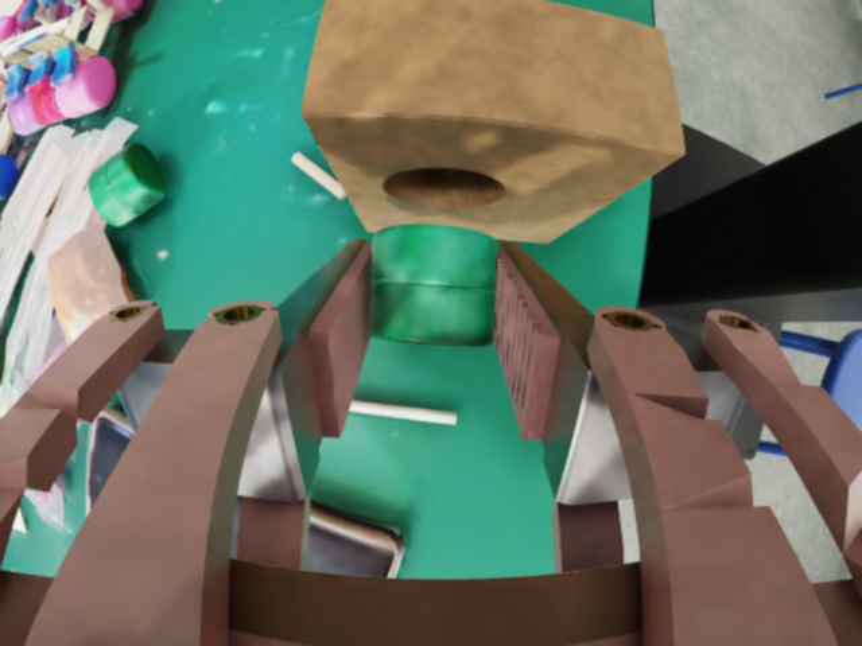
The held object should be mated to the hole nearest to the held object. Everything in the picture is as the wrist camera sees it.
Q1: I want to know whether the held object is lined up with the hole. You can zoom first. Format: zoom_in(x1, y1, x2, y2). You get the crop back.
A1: zoom_in(290, 80, 590, 380)
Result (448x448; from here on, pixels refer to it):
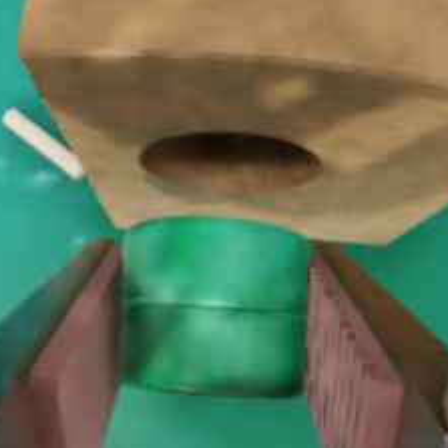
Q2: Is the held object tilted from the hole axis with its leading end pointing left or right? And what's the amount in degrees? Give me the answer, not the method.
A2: 1 deg right
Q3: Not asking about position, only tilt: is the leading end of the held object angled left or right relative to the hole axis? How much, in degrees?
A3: 1 deg right
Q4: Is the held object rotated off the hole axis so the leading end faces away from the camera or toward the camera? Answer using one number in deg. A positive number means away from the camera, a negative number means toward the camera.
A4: -1
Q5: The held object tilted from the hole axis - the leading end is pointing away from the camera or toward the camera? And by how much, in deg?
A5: 1 deg toward
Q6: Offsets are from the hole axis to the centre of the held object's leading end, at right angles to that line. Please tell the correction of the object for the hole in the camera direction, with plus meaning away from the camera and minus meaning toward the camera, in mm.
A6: +6 mm
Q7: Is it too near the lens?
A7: Yes
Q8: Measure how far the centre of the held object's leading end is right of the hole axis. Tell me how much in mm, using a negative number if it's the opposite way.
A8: -2
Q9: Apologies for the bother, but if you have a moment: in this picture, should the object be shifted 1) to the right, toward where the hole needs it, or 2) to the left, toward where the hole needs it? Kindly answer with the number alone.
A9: 1
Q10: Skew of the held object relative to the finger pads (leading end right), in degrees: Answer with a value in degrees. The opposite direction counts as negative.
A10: 3
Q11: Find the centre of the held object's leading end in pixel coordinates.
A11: [218, 235]
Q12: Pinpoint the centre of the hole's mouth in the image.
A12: [230, 165]
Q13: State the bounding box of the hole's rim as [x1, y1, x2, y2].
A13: [138, 131, 323, 191]
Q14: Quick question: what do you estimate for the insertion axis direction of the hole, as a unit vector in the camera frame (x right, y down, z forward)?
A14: [0.05, -1.00, 0.01]
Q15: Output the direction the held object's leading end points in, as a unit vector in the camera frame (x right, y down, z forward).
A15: [0.07, -1.00, -0.01]
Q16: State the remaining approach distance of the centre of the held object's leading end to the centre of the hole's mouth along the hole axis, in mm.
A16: 14 mm
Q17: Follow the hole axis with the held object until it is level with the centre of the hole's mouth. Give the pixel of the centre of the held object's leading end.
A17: [222, 154]
